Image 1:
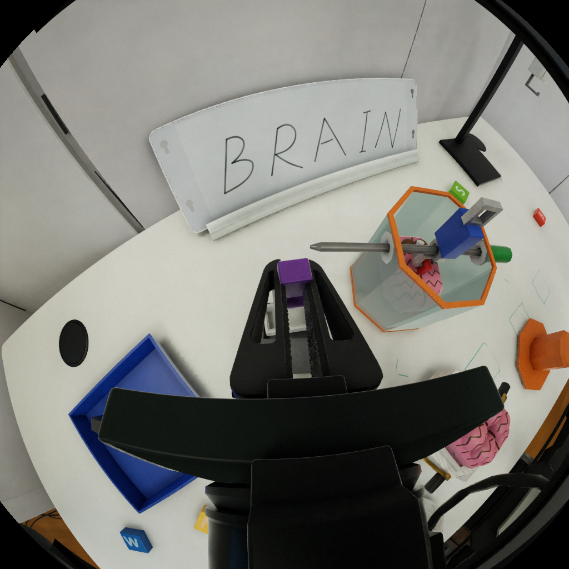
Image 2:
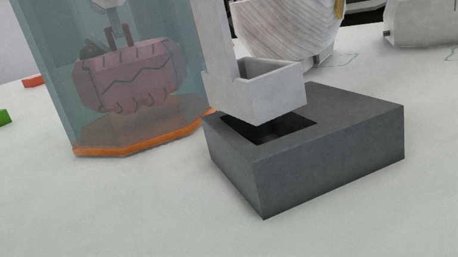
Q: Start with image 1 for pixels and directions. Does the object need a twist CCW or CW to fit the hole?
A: It needs a 7° twist CW.

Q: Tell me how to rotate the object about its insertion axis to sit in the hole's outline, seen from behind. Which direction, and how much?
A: Clockwise, 7 degrees

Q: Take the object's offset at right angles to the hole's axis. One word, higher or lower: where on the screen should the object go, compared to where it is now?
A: lower

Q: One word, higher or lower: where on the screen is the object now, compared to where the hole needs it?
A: higher

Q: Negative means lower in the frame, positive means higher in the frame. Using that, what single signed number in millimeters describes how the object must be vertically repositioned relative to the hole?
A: -2.2 mm

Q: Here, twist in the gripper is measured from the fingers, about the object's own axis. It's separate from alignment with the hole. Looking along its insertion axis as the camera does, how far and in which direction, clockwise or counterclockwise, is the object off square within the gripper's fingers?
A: It's 7° counterclockwise off square in the fingers.

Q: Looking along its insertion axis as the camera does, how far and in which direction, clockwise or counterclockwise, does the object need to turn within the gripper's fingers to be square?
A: It needs to turn 7° clockwise in the fingers.
